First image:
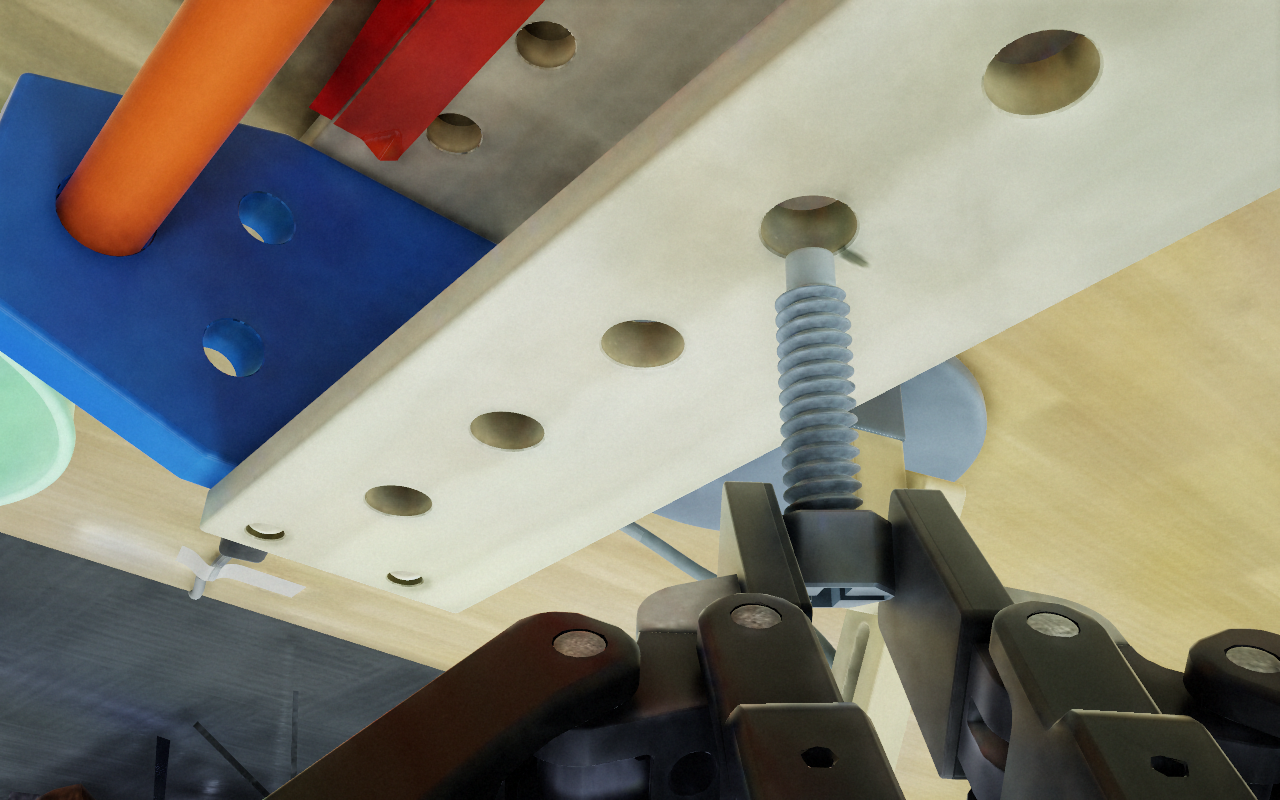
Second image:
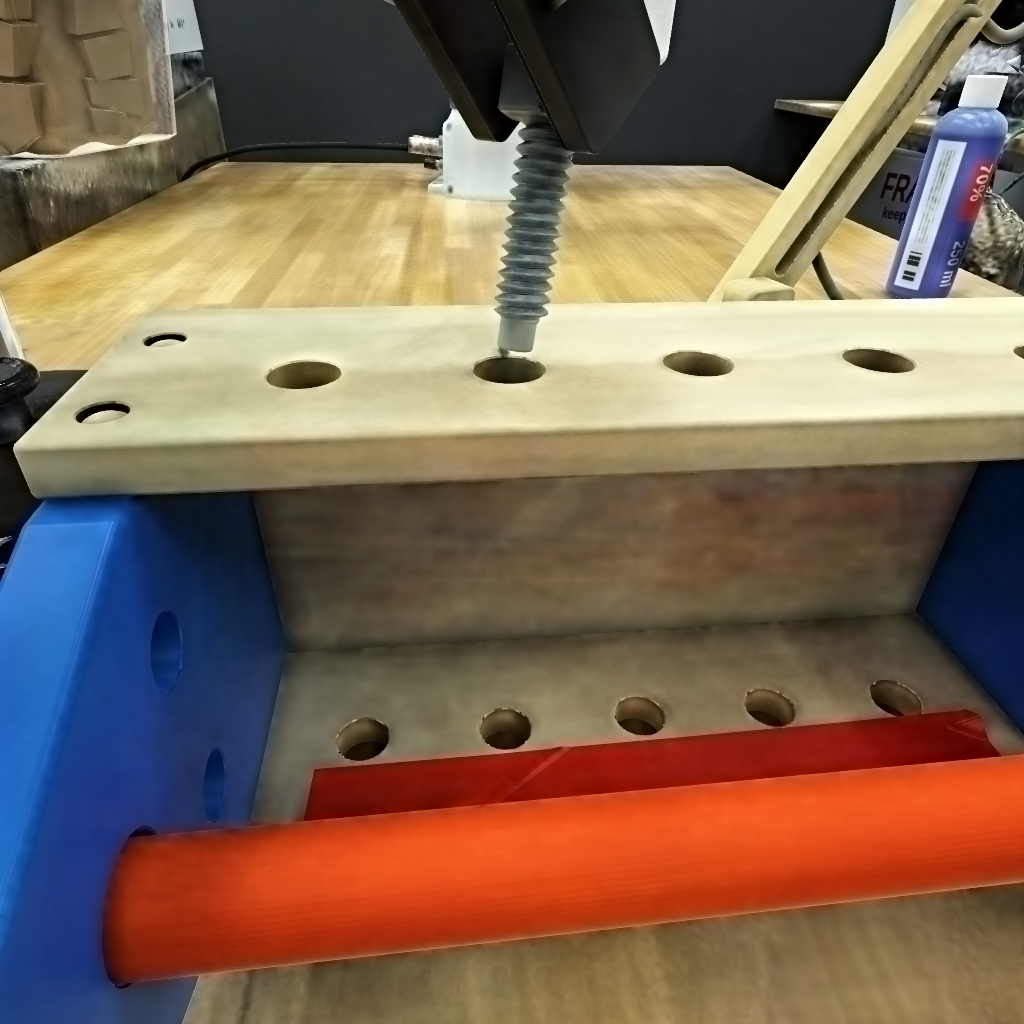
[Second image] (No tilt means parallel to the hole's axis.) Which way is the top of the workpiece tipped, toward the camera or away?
away

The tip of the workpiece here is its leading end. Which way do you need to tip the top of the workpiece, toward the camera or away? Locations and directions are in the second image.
toward

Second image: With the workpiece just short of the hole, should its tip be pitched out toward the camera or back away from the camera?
Back away from the camera

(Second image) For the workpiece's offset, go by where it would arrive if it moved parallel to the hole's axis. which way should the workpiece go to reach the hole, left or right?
left

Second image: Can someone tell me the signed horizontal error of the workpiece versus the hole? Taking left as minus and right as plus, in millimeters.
+1.1 mm

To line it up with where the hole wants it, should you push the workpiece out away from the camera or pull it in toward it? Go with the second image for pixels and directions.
Pull in

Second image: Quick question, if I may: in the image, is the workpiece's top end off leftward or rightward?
It is off 8.1° rightward.
